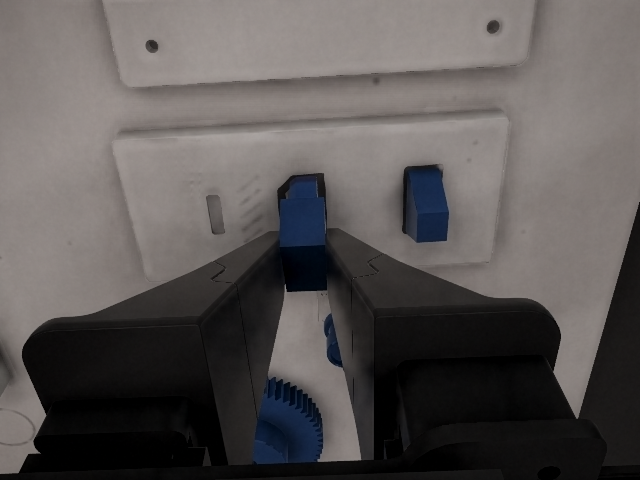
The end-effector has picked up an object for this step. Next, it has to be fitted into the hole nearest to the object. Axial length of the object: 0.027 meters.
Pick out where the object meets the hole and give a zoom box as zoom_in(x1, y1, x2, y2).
zoom_in(200, 90, 410, 300)
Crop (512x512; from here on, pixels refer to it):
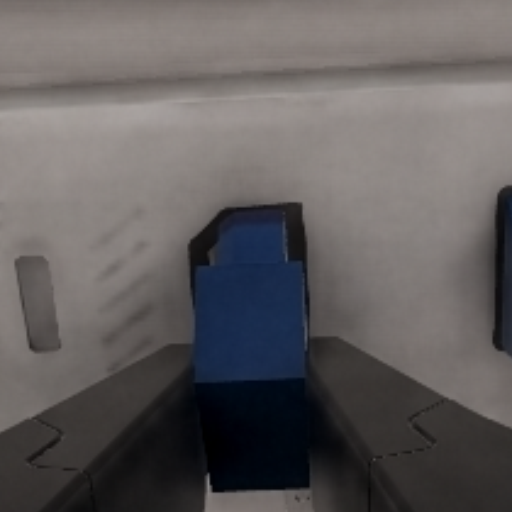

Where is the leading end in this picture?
(254, 258)

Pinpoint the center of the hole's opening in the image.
(250, 288)

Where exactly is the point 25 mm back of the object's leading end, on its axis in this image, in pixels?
(256, 424)

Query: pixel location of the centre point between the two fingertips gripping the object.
(264, 367)

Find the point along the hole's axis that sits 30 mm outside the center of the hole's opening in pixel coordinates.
(252, 419)

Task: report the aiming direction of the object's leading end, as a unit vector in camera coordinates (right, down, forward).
[-0.02, -0.78, 0.62]

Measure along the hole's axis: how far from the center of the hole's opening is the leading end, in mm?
4.8 mm

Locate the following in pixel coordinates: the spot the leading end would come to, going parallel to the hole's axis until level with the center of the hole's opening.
(254, 241)

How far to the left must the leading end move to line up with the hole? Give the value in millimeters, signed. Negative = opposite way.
0.6

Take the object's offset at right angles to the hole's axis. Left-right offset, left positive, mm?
-0.6 mm

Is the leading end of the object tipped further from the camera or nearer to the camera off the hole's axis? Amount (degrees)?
nearer, 20°

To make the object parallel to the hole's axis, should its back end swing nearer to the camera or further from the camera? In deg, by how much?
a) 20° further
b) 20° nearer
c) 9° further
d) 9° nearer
b

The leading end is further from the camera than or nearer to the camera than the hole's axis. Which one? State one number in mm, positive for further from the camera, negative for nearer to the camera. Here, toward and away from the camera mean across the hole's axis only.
-6.7

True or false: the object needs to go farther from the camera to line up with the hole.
True

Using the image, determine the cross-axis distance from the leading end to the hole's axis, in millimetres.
6.8 mm
